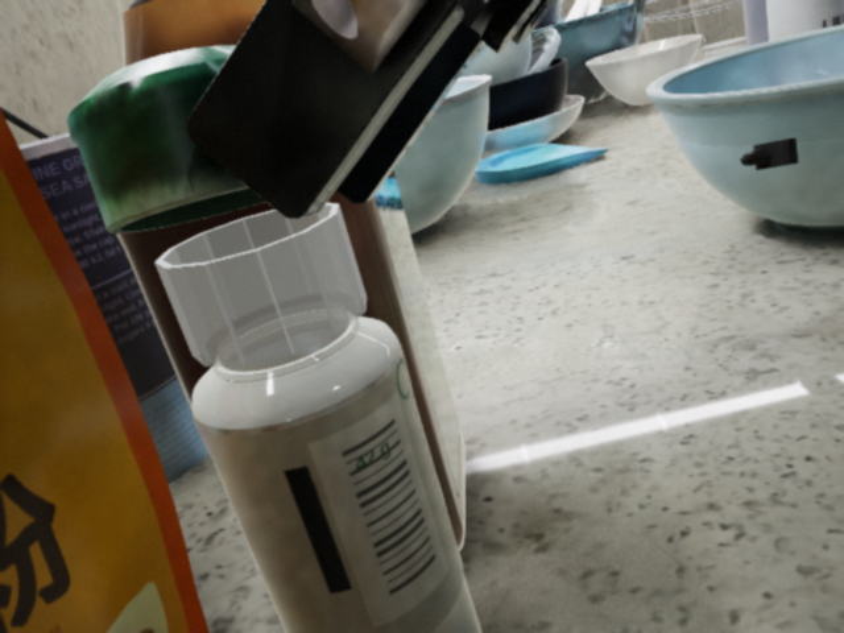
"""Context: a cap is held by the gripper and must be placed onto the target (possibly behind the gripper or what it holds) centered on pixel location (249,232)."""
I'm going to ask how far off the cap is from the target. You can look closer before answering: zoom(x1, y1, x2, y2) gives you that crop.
zoom(0, 0, 380, 380)
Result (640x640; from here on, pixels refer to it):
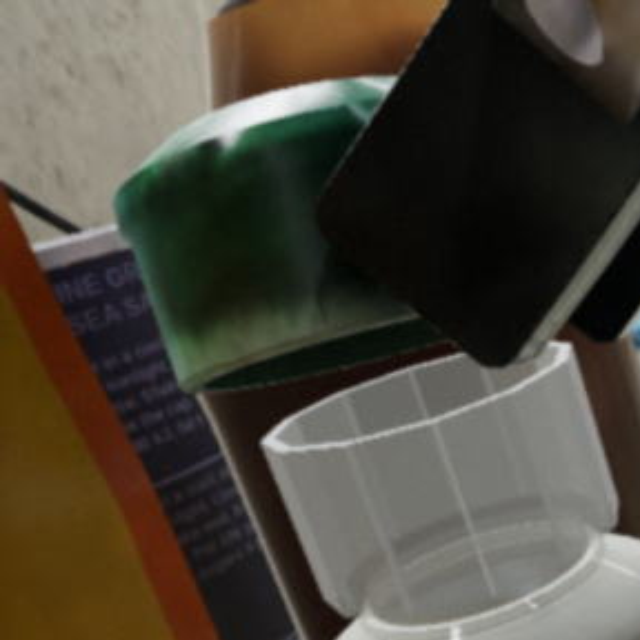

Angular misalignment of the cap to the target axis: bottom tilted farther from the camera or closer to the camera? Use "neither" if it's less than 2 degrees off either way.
closer

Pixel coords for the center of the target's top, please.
(420, 391)

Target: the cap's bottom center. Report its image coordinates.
(378, 347)

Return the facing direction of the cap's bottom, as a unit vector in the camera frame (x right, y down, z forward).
[0.27, 0.95, 0.13]

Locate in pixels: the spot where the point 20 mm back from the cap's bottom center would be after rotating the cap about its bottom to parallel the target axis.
(308, 152)

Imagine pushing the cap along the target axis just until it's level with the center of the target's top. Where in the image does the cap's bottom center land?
(396, 398)
